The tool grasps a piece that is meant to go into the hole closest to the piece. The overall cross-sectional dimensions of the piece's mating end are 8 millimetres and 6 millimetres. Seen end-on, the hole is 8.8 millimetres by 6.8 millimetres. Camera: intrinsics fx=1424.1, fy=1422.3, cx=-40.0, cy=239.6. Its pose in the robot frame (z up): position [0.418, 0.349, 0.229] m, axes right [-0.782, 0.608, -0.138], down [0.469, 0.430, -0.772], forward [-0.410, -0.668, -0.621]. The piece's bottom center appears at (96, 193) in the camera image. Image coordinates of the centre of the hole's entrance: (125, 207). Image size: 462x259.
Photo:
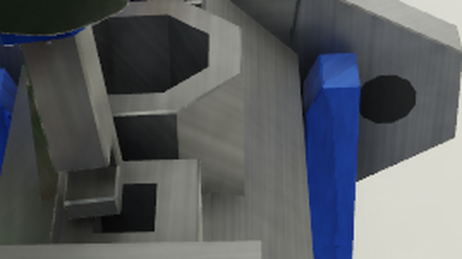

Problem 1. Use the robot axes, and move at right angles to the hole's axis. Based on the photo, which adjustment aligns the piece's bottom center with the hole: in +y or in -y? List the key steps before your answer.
Move right ≈ 3.1 mm, along [-0.77, 0.63, 0.00]
Move away from the camera ≈ -1.3 mm, along [-0.63, -0.77, 0.00]
y: 3.1 × 0.63 + -1.3 × -0.77 = 3.0 mm
Answer: +y

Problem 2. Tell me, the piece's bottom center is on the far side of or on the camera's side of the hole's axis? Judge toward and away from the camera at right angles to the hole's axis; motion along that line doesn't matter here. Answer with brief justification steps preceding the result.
Bottom at (96, 193), hole at (125, 207)
Gap along the axis ≈ 1.3 mm
Pushed straight in, it lands at (97, 203)
Its miss has a component of 7.0 px away from the camera
Scale that way ≈ 5.53 px/mm
Offset = 7.0 / 5.53 = 1.3 mm
Answer: Far side

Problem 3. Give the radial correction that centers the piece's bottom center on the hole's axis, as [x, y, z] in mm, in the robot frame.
[-1.6, 2.9, 0.0]

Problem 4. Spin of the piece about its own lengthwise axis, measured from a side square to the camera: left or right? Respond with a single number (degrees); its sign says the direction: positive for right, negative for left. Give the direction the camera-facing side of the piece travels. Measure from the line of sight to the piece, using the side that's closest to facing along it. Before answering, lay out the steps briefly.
Across its bottom, its midline runs from (69, 196) to (123, 191)
Square to the camera, that would run from (69, 200) to (122, 187)
So it's rolled about 13° left
Answer: -13

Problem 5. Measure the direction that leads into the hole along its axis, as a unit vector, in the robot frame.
[0.00, 0.00, -1.00]

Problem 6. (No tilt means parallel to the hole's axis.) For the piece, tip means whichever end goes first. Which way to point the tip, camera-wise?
Toward the camera.

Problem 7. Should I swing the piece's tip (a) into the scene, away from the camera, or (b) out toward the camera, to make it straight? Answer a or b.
b

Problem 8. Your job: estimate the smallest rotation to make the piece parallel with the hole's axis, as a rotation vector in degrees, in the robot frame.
[-2, -7, 0]

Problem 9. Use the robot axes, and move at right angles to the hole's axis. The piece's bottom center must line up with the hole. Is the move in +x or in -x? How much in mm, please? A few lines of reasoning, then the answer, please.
Move right ≈ 3.1 mm, along [-0.77, 0.63, 0.00]
Move away from the camera ≈ -1.3 mm, along [-0.63, -0.77, 0.00]
x: 3.1 × -0.77 + -1.3 × -0.63 = -1.6 mm
Answer: 1.6 mm -x

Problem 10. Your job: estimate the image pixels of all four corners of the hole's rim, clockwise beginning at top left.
(97, 184), (157, 182), (155, 232), (92, 233)

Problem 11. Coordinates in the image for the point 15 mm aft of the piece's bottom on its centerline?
(69, 87)

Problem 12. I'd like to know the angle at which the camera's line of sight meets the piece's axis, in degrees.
50

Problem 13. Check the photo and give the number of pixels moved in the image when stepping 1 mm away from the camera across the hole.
5.6

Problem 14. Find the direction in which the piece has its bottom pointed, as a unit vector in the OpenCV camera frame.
[0.25, 0.72, 0.65]

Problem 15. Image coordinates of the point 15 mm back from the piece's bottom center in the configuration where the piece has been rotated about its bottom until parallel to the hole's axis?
(84, 80)
